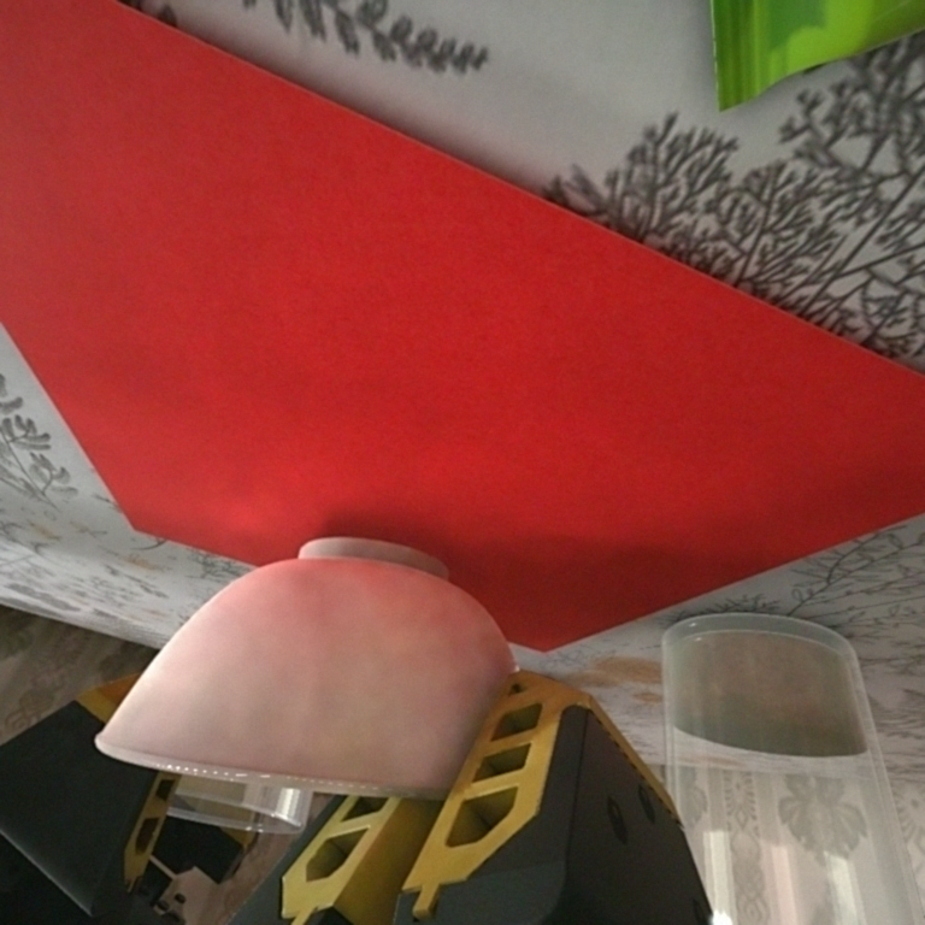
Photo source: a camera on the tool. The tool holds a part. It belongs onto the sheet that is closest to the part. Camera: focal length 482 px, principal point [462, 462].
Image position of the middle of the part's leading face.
[376, 562]
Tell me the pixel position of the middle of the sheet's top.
[396, 508]
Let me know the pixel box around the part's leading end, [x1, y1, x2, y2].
[301, 537, 448, 582]
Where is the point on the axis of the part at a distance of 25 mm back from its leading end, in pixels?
[361, 639]
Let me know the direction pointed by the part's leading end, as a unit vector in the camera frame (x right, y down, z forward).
[0.10, -0.88, 0.47]
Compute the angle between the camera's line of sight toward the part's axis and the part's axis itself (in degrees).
75
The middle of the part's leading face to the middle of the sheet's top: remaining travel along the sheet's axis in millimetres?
6.3 mm
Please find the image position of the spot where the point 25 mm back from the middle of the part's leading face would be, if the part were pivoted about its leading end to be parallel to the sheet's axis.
[352, 636]
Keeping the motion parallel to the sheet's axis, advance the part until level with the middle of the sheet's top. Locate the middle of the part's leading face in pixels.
[381, 546]
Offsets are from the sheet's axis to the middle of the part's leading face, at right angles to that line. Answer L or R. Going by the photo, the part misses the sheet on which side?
L
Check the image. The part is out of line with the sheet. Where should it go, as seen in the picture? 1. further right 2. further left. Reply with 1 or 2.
1
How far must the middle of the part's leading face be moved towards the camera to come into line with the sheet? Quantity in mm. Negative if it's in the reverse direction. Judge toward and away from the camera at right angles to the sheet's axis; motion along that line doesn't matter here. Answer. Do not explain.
30.7
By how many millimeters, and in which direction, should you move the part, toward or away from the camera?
30.7 mm toward the camera
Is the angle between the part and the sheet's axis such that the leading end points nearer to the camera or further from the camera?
nearer
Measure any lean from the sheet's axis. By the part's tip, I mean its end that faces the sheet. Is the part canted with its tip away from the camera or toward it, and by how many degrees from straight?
Tip toward the camera, 5°
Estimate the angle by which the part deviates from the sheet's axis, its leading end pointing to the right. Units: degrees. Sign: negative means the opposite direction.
-7
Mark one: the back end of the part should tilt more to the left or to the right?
left
